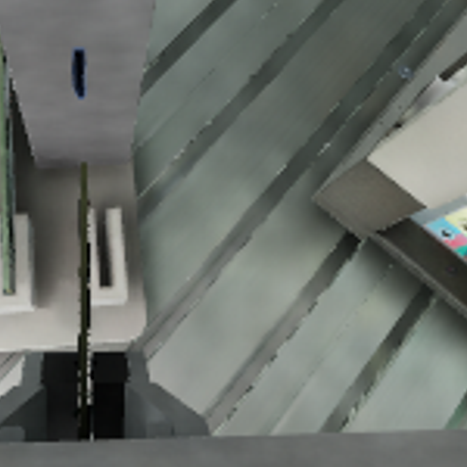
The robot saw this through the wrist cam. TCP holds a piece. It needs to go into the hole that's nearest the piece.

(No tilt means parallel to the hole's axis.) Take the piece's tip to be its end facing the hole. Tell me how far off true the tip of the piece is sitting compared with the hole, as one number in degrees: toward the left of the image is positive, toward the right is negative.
-4°
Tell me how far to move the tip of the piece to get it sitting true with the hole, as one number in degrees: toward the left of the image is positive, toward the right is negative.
4°
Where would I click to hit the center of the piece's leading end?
(84, 179)
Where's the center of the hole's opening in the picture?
(79, 75)
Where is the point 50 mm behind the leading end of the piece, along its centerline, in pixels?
(84, 362)
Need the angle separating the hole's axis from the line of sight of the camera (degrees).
64°
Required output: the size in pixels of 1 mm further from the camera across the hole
1.5
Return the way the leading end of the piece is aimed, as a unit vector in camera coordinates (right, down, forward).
[-0.02, -0.96, 0.28]
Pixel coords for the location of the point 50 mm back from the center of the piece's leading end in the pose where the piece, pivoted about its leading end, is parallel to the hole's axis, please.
(97, 361)
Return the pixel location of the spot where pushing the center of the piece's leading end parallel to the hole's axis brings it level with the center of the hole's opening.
(77, 73)
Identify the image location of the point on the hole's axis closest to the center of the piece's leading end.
(86, 180)
